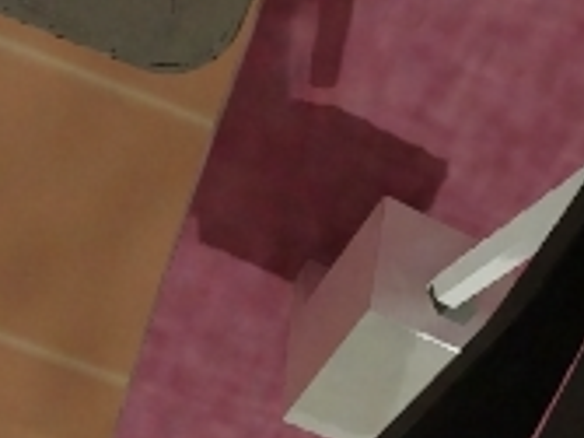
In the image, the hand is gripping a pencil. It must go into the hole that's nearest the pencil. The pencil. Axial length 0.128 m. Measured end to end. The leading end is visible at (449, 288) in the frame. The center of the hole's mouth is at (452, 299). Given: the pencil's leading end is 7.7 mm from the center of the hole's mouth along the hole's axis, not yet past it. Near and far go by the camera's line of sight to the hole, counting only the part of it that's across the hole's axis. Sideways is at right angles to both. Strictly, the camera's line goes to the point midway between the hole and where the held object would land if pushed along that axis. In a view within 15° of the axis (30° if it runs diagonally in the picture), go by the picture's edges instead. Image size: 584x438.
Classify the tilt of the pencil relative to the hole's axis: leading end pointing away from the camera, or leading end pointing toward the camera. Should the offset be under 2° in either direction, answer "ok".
away
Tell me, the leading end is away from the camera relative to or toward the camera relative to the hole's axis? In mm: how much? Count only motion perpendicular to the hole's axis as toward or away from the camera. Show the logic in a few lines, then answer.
Leading end at (449, 288), hole at (452, 299)
Gap along the axis ≈ 7.7 mm
Pushed straight in, it lands at (424, 317)
Its miss has a component of 31.7 px toward the camera
Scale that way ≈ 3.93 px/mm
Offset = 31.7 / 3.93 = 8.1 mm
=> toward, 8.1 mm
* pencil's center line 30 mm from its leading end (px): (553, 214)
